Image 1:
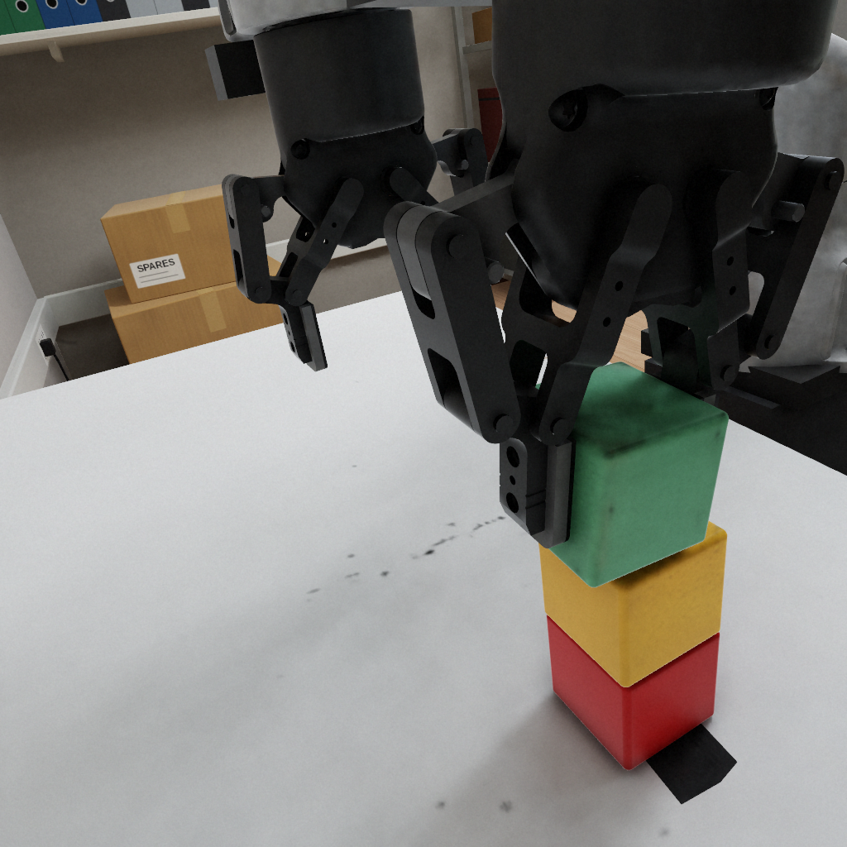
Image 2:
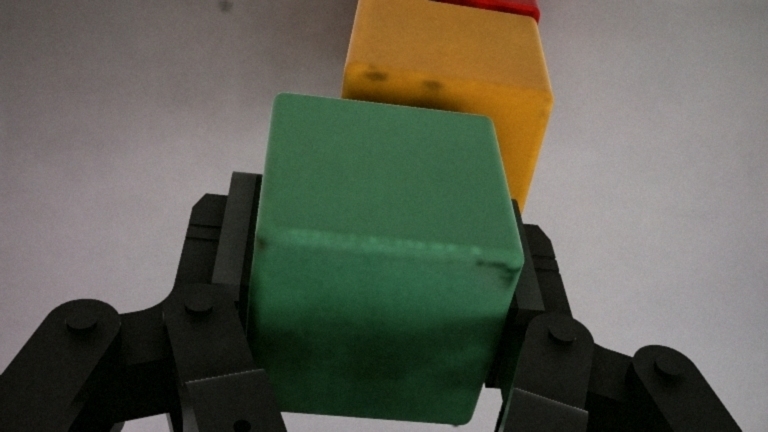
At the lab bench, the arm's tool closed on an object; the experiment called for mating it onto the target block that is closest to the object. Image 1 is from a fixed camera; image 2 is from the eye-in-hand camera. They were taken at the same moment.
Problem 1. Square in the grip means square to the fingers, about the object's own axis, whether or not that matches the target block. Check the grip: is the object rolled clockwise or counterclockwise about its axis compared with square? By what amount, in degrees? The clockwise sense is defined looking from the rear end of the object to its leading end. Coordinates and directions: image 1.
1° clockwise
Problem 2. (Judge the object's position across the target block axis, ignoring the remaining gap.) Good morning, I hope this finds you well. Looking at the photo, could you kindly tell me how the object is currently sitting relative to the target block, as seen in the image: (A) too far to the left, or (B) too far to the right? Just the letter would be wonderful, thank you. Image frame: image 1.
A
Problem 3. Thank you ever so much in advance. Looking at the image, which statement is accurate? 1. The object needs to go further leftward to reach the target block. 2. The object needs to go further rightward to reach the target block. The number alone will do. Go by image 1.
2
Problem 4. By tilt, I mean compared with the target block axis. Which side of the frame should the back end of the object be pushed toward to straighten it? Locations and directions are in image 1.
Left
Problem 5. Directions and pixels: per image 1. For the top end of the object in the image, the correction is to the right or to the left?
left
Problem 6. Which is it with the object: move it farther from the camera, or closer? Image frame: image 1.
Move it farther from the camera, 11 mm.
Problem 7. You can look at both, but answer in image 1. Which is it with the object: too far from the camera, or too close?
Too close to the camera, 11 mm.
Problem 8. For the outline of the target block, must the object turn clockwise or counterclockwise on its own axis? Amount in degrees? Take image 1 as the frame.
1° counterclockwise
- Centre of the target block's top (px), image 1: (627, 523)
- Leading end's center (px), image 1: (601, 526)
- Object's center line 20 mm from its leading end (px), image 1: (606, 476)
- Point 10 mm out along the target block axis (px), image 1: (627, 500)
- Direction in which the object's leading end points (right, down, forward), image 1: [0.04, 0.88, 0.48]
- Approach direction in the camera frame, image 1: [0.15, 0.87, 0.46]
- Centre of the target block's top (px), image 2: (432, 171)
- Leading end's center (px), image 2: (369, 188)
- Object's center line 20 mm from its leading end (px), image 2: (371, 245)
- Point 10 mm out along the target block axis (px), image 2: (432, 195)
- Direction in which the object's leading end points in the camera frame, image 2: [-0.03, -0.62, 0.78]
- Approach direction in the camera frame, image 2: [0.05, -0.57, 0.82]
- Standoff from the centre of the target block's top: 7 mm
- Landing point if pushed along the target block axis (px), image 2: (371, 172)
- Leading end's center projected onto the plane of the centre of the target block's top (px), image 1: (601, 543)
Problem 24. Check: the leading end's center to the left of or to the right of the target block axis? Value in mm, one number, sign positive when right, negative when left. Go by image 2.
-14
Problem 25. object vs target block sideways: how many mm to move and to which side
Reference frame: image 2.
14 mm, right
